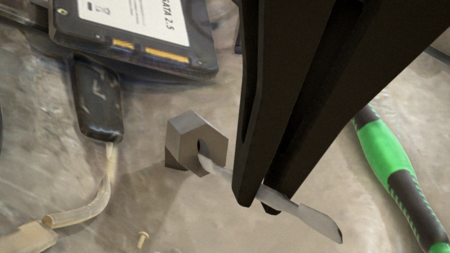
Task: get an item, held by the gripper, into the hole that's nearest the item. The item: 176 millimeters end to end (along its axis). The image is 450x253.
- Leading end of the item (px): (200, 160)
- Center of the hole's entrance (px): (203, 150)
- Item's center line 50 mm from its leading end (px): (226, 174)
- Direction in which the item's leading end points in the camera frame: [-0.18, -0.05, 0.98]
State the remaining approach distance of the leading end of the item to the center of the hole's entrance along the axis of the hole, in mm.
Hard to tell from nearly end-on: probably 0 to 31 mm. A look from the side would settle it.
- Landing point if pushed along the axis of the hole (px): (200, 160)
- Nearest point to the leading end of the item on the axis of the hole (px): (203, 150)
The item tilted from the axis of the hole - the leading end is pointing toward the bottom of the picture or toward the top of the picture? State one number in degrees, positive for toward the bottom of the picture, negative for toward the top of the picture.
4.2
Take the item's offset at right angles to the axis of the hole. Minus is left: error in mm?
-1.2 mm
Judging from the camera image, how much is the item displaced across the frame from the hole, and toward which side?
1.2 mm toward the left
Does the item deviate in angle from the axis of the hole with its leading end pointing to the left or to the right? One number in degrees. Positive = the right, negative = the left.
-1.1
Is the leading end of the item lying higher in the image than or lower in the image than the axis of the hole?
Lower
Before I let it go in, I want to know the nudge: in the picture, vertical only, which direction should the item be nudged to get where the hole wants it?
Up
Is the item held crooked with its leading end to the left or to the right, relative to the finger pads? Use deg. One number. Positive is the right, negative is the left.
-0.2
